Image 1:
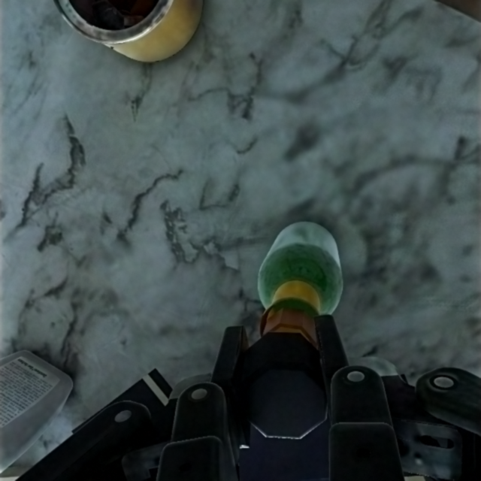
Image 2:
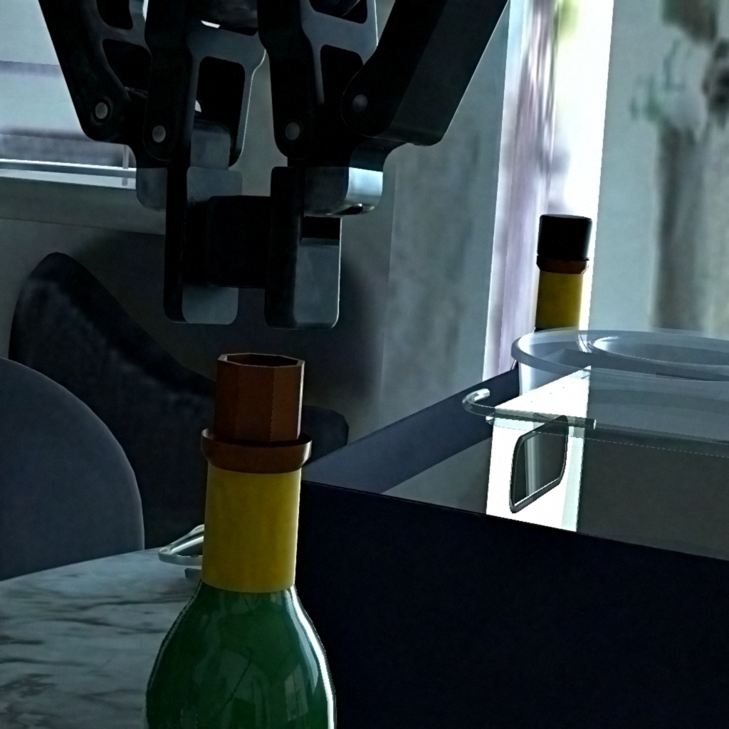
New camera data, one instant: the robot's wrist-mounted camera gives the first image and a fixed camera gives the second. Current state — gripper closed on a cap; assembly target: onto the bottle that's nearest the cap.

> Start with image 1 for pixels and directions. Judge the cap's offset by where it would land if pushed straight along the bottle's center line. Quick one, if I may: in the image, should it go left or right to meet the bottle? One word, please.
right

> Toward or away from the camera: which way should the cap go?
Away from the camera

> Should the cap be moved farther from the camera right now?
Yes

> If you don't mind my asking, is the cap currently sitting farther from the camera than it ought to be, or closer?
closer

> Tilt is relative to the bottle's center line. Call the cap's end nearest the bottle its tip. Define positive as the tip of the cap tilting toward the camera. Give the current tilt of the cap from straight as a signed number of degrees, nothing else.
3.5

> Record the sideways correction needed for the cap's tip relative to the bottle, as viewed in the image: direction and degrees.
Right, 6.7°

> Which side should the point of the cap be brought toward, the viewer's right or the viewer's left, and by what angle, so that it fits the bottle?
The viewer's right, 6.7°

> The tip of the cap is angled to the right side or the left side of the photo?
It is angled to the left side.
